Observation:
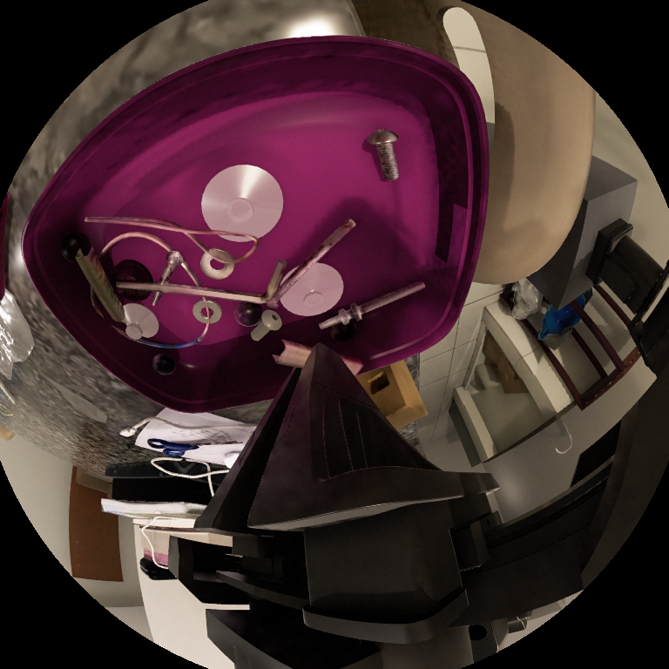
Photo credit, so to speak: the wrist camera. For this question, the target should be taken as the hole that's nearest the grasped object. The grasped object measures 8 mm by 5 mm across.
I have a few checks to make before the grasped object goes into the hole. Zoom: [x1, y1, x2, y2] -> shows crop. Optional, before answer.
[330, 320, 430, 420]
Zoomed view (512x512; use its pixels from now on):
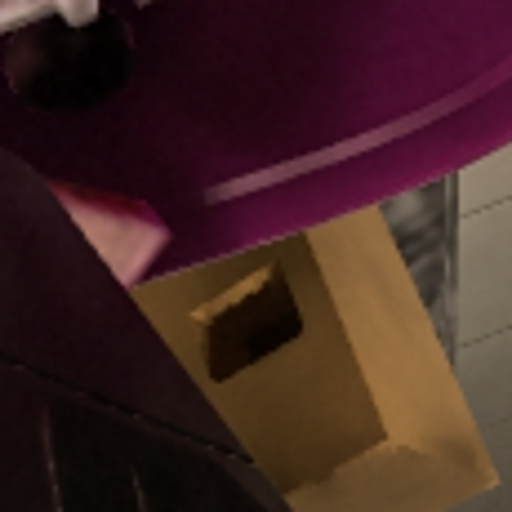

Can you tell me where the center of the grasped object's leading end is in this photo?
[135, 249]

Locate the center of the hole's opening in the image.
[245, 323]

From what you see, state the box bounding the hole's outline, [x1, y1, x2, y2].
[188, 258, 306, 387]

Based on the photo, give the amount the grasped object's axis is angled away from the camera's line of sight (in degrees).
39 deg

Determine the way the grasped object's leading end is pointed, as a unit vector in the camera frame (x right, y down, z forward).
[0.68, 0.23, 0.70]

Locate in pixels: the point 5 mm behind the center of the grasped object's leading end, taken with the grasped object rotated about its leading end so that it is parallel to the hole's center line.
[104, 233]

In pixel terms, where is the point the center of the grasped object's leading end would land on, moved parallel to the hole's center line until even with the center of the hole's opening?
[252, 307]

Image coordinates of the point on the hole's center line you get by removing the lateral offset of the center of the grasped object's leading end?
[127, 266]

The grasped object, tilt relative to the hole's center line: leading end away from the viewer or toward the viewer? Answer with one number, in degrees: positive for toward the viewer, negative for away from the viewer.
-4

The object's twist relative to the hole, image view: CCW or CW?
CCW

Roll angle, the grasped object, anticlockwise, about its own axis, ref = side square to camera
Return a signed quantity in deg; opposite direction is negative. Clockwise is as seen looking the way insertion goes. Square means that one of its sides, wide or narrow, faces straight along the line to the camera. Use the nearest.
-33
